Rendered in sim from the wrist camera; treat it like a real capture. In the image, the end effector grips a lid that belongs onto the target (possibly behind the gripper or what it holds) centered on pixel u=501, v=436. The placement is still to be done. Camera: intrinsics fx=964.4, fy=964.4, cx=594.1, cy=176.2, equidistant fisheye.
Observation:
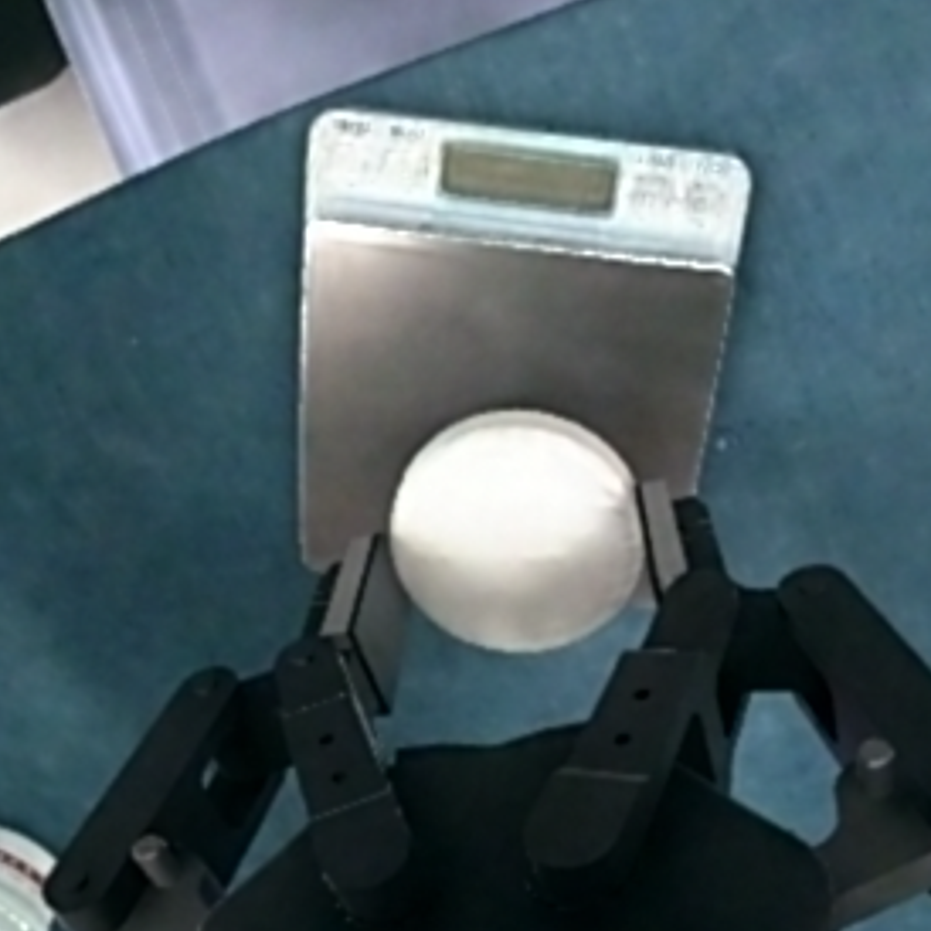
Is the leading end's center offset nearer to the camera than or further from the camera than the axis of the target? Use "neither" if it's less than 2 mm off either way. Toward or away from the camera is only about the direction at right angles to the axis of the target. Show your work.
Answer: Leading end at [519, 526], target at [501, 436]
Gap along the axis ≈ 29.0 mm
Pushed straight on, it lands at [523, 461]
Its miss has a component of 23.0 px further from the camera
Scale that way ≈ 3.48 px/mm
Offset = 23.0 / 3.48 = 6.6 mm
Final answer: further
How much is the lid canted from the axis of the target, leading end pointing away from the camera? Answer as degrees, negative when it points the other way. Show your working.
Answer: If it were straight, the lid would be seen about 34° from end-on
It's seen about 25° from end-on
Its back end leans 34 - 25 = 9° nearer to the camera, so its leading end points further from the camera
Final answer: +9
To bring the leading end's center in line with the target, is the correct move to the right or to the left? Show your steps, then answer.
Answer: Leading end at [519, 526], target at [501, 436]
Gap along the axis ≈ 29.0 mm
Pushed straight on, it lands at [523, 461]
Its miss has a component of 24.7 px to the right
Scale that way ≈ 4.05 px/mm
Offset = 24.7 / 4.05 = 6.1 mm
Final answer: left
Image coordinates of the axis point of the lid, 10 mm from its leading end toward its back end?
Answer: [516, 545]
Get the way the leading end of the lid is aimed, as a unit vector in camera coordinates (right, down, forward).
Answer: [-0.01, -0.08, 1.00]
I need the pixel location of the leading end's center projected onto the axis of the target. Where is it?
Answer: [494, 499]
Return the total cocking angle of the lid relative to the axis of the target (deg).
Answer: 9°
